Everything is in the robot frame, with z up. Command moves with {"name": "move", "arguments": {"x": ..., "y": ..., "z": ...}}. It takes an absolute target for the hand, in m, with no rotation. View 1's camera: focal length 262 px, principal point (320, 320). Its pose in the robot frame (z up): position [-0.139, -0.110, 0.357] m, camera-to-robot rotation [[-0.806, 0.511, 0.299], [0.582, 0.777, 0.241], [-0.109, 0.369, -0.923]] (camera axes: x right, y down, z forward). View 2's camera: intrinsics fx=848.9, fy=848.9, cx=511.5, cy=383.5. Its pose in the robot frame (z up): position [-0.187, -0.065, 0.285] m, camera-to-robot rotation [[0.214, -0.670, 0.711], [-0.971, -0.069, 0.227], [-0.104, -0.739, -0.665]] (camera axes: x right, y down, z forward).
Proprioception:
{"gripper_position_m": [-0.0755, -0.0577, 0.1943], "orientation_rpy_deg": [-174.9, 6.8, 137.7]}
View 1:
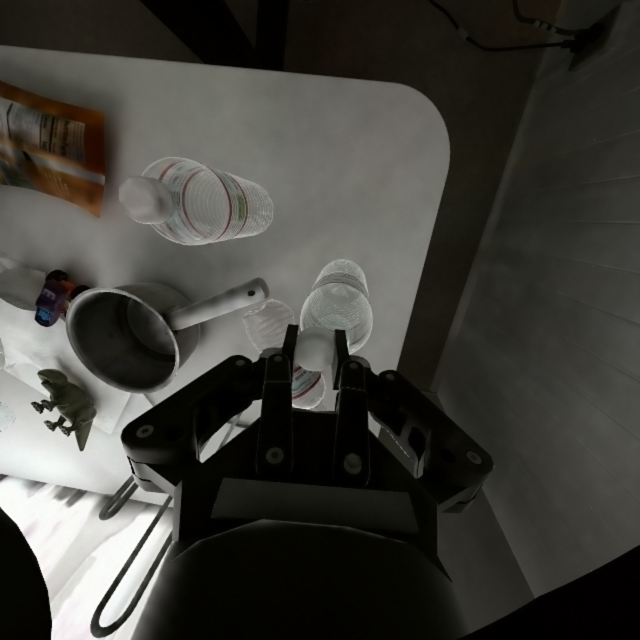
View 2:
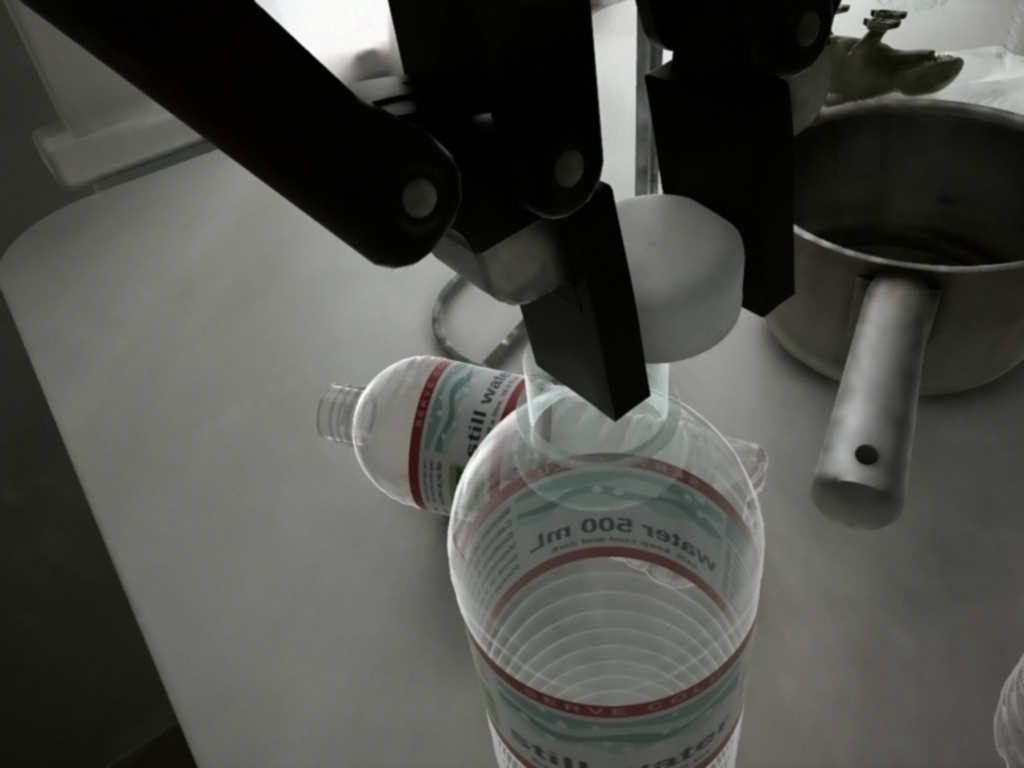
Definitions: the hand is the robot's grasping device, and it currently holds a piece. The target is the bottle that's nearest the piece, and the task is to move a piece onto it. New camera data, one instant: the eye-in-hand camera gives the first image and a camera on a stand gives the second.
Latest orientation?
[-174.9, 6.8, 137.7]
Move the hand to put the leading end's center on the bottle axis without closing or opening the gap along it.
{"name": "move", "arguments": {"x": -0.0827, "y": -0.0488, "z": 0.1943}}
